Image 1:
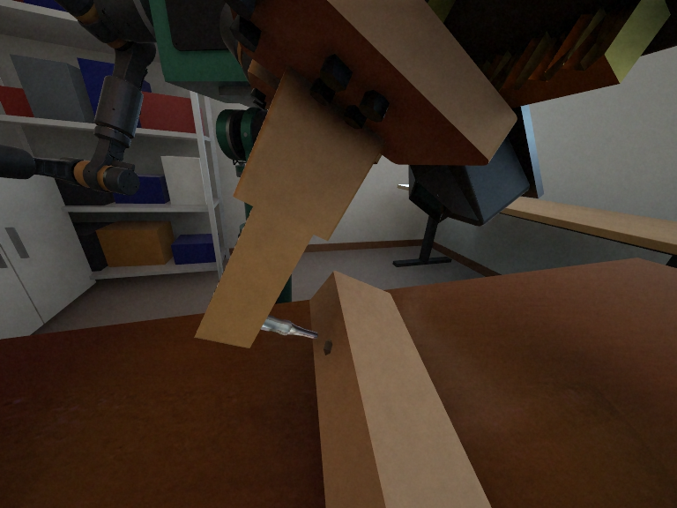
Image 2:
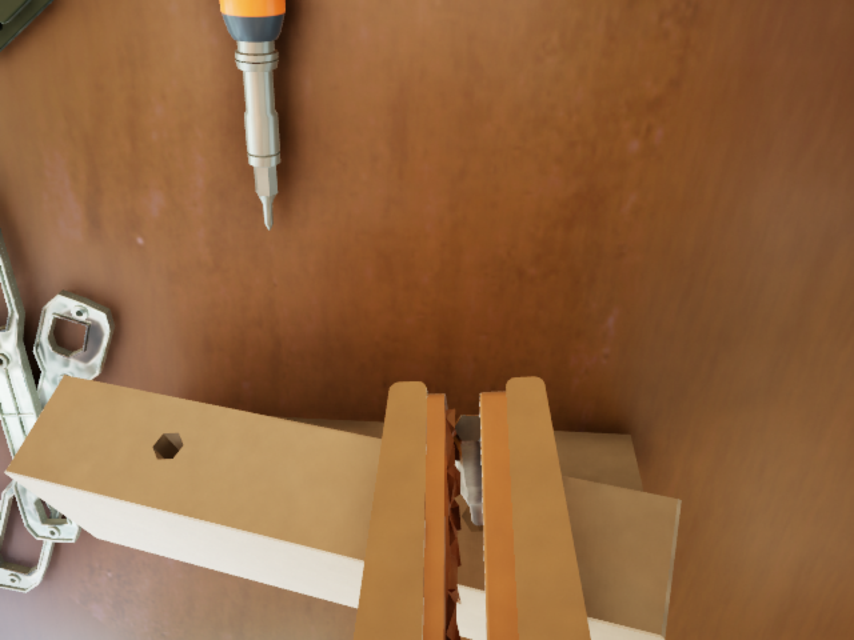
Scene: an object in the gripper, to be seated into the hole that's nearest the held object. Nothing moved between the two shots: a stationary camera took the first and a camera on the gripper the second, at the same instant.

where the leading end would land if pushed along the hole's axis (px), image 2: (483, 534)
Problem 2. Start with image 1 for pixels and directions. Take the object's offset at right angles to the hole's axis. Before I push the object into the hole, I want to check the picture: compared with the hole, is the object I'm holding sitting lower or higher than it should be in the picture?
higher
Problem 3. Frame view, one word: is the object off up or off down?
up
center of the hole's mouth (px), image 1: (327, 346)
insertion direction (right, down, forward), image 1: [0.81, 0.37, 0.45]
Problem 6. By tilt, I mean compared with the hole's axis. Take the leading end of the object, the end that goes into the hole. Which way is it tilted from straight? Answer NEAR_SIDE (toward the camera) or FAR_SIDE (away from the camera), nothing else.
NEAR_SIDE
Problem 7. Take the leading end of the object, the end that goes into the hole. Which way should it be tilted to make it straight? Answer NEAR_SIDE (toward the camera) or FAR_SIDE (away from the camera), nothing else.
FAR_SIDE
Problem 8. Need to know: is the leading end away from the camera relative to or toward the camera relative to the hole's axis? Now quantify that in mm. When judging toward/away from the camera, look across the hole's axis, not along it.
toward, 1.5 mm
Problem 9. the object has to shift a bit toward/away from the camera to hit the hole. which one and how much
away, 1.5 mm
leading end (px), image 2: (479, 519)
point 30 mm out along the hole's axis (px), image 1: (239, 327)
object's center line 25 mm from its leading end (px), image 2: (471, 440)
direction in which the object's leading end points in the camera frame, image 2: [0.09, 0.59, 0.80]
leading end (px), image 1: (316, 335)
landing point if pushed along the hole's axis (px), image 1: (331, 339)
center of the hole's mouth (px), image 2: (480, 515)
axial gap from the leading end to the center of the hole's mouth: 6.0 mm
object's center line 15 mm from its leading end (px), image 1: (273, 324)
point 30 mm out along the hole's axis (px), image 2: (456, 426)
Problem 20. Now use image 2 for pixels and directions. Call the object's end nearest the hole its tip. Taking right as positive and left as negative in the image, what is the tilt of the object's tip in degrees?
-3.6°
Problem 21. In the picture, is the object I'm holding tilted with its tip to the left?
Yes
